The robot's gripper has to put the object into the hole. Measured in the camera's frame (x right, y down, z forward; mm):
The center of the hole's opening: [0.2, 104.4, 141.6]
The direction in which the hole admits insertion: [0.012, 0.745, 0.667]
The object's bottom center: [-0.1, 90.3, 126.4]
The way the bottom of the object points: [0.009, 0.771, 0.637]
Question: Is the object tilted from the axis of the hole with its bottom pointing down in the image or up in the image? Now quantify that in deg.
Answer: down, 2°
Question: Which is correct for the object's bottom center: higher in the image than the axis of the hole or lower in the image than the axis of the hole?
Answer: lower
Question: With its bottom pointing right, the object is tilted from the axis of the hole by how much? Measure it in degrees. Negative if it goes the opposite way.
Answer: 0
